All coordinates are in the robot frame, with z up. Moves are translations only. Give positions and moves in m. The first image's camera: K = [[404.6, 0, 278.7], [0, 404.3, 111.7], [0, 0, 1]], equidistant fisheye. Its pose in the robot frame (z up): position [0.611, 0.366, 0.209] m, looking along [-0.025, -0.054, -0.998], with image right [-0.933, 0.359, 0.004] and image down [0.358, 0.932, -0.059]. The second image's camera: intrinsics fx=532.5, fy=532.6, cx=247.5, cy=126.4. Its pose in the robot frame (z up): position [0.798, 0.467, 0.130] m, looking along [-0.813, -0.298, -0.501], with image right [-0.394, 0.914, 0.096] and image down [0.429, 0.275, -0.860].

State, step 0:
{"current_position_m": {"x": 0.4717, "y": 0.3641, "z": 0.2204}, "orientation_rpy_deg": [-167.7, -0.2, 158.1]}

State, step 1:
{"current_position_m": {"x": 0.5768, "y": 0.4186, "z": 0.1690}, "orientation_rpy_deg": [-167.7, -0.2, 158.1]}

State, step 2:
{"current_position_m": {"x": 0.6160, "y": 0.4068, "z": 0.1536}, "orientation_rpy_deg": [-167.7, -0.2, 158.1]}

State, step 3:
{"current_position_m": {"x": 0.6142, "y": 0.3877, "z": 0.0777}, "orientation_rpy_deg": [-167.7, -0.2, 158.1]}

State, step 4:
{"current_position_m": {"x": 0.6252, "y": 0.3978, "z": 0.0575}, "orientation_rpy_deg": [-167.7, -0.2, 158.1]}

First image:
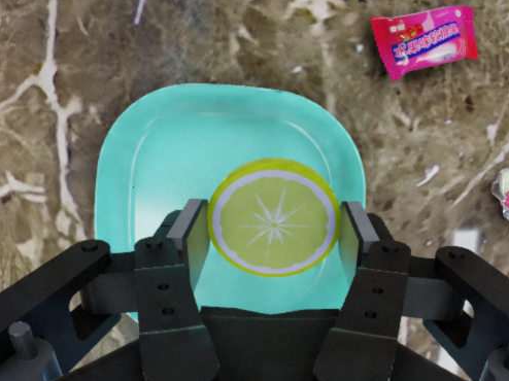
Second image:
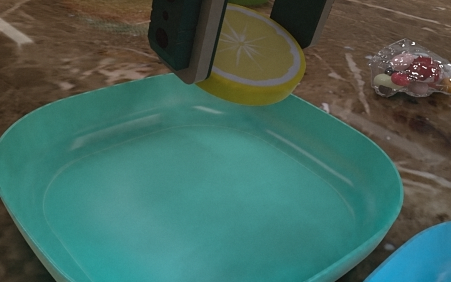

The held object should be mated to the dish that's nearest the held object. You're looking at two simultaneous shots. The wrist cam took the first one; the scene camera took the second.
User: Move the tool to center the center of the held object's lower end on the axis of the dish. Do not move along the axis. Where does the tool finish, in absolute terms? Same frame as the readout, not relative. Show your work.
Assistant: Now at {"x": 0.6252, "y": 0.3978, "z": 0.0575}
Move by {"x": 0.0268, "y": 0.0017, "z": 0.0000}
x: 0.6252 + 0.0268 = 0.6520
y: 0.3978 + 0.0017 = 0.3995
z: 0.0575 + 0.0000 = 0.0575
Answer: {"x": 0.6520, "y": 0.3995, "z": 0.0575}
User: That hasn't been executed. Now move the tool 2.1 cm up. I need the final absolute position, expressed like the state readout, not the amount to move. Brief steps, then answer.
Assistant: Now at {"x": 0.6252, "y": 0.3978, "z": 0.0575}
Move by {"x": 0.0000, "y": 0.0000, "z": 0.0210}
x: 0.6252 + 0.0000 = 0.6252
y: 0.3978 + 0.0000 = 0.3978
z: 0.0575 + 0.0210 = 0.0785
Answer: {"x": 0.6252, "y": 0.3978, "z": 0.0785}
